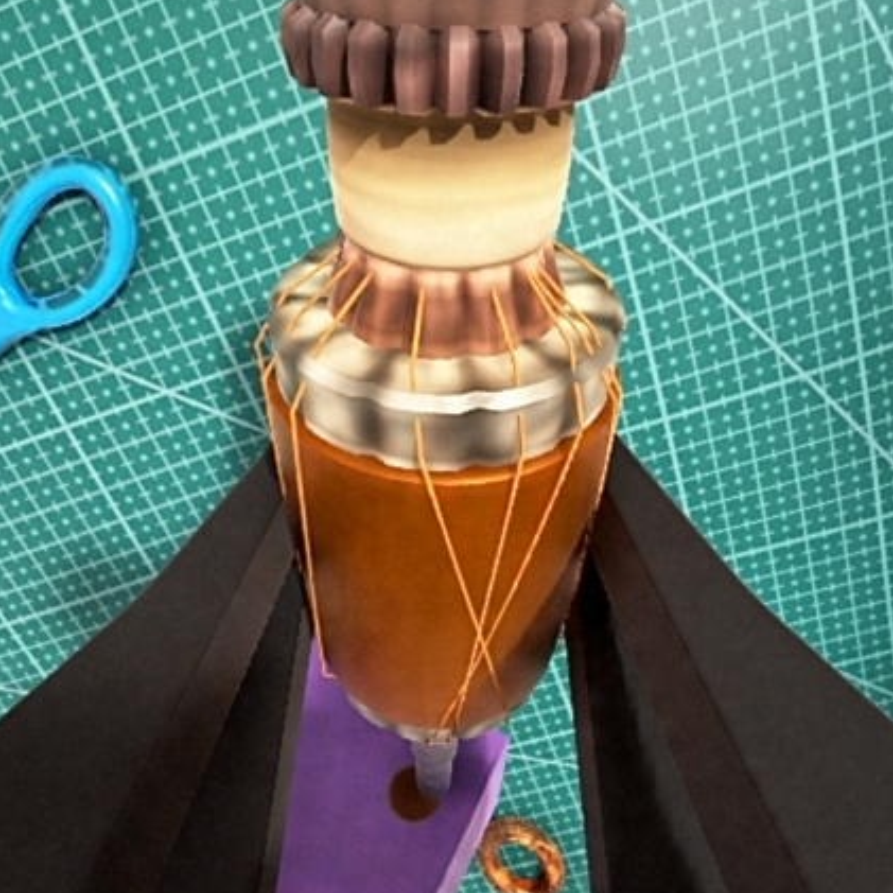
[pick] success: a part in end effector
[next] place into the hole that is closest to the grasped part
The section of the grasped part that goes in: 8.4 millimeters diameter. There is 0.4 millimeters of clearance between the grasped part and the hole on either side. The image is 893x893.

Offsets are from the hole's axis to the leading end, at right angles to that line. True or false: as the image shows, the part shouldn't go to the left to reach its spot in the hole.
False

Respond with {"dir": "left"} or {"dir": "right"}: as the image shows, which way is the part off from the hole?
{"dir": "right"}

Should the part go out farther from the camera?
No

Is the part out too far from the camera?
Yes
